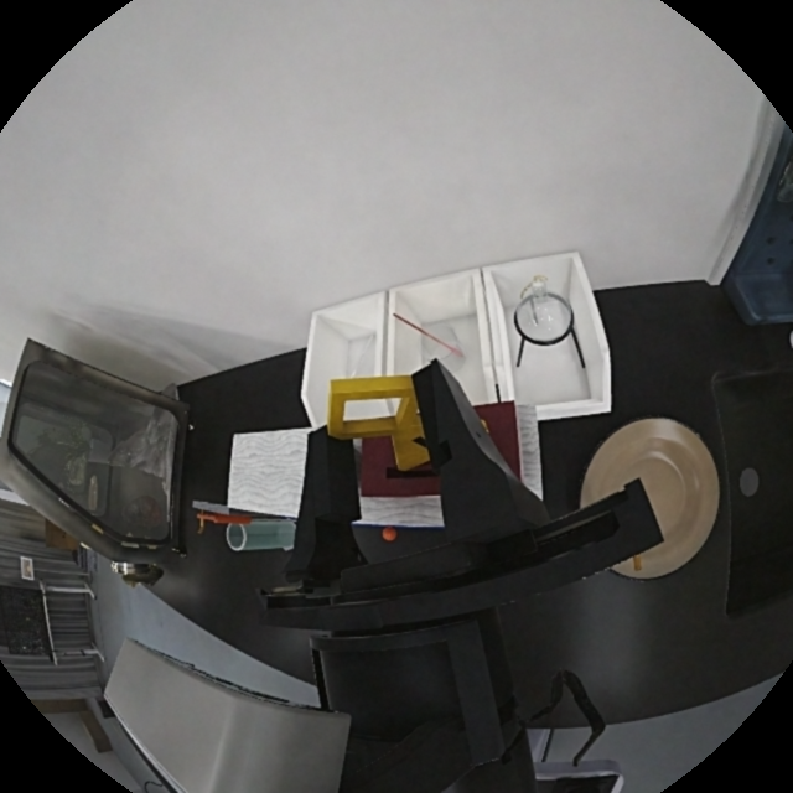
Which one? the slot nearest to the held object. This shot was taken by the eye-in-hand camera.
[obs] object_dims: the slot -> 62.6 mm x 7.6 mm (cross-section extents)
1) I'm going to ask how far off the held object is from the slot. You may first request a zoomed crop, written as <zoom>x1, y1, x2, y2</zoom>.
<zoom>270, 250, 560, 540</zoom>
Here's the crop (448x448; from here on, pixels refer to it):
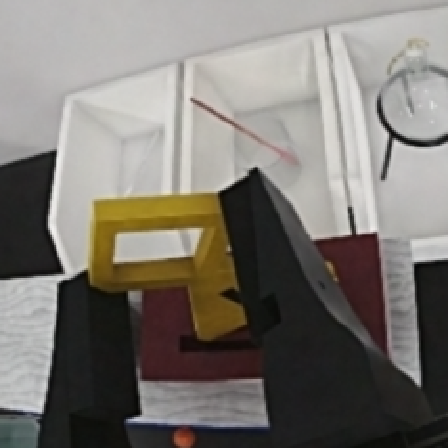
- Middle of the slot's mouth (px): [248, 340]
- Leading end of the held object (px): [268, 306]
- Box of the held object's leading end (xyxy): [204, 266, 339, 341]
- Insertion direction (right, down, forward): [0.42, 0.30, 0.86]
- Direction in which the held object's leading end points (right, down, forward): [0.55, 0.36, 0.75]
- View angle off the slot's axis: 19.7°
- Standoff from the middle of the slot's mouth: 5 mm
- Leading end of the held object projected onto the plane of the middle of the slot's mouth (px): [271, 308]
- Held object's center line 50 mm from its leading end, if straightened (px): [222, 281]

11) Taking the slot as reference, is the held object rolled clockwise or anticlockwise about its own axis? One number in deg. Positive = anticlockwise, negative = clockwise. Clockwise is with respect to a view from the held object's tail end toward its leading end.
17.2

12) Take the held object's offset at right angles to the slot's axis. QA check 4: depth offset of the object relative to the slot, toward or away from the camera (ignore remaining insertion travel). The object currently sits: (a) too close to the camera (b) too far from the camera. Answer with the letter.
a

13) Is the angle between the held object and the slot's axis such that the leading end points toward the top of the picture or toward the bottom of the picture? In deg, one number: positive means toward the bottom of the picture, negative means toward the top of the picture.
1.4

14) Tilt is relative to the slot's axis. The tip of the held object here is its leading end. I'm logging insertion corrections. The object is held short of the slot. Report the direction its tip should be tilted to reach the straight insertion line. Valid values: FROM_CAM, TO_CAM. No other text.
FROM_CAM

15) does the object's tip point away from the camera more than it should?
no
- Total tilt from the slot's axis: 10.5°
